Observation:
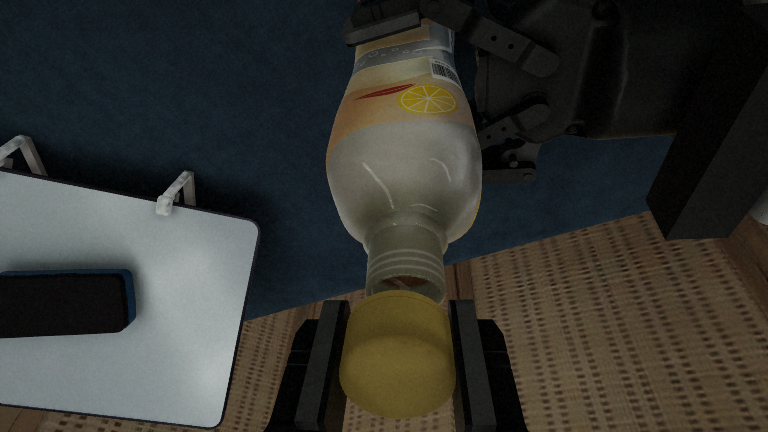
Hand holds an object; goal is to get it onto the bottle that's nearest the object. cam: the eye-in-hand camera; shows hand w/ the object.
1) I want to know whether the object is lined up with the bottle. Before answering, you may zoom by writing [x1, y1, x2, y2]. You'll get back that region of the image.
[290, 210, 500, 420]
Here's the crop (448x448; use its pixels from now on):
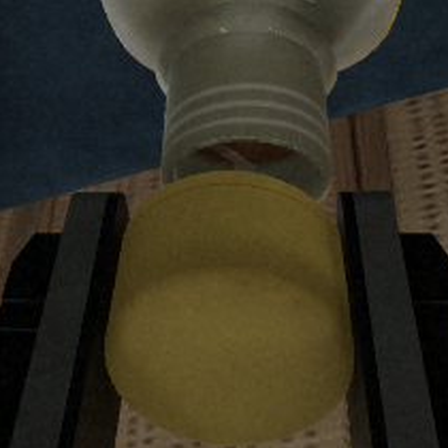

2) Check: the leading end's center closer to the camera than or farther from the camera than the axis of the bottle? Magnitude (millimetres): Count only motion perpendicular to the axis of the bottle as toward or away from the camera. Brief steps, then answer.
Leading end at [232, 257], bottle at [245, 183]
Gap along the axis ≈ 12.9 mm
Pushed straight on, it lands at [233, 176]
Its miss has a component of 6.5 px closer to the camera
Scale that way ≈ 3.56 px/mm
Offset = 6.5 / 3.56 = 1.8 mm
So: Closer, 1.8 mm

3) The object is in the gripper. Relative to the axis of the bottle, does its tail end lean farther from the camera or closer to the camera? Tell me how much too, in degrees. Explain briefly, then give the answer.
If it were straight, the object would be seen about 63° from end-on
It's seen about 44° from end-on
Its tail end leans 63 - 44 = 19° closer to the camera, so its leading end points farther from the camera
So: Closer, 19°
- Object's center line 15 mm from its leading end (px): [229, 345]
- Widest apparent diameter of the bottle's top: 172 px
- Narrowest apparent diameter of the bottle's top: 91 px
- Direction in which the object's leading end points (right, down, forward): [0.06, -0.47, 0.88]
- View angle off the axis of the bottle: 59°
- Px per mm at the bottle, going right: 6.7
